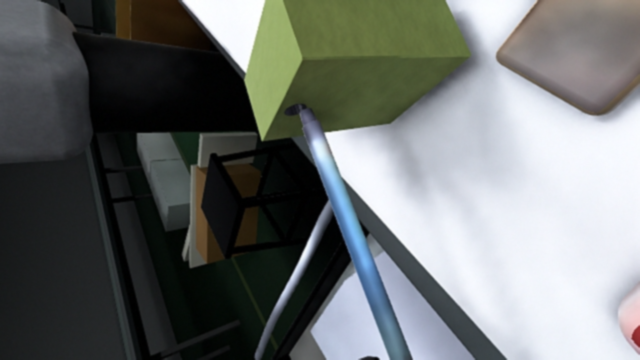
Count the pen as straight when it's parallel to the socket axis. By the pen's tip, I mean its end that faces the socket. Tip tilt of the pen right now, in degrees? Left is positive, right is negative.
+3°
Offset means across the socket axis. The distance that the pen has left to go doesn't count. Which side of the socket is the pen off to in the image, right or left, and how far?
Right, 3.9 mm
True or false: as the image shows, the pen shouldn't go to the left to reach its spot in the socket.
False
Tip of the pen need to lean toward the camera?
No
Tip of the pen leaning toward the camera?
Yes
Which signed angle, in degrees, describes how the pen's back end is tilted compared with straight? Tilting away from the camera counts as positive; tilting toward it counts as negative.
+3°
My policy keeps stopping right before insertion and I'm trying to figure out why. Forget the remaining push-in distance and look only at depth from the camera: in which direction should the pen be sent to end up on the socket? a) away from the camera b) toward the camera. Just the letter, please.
a
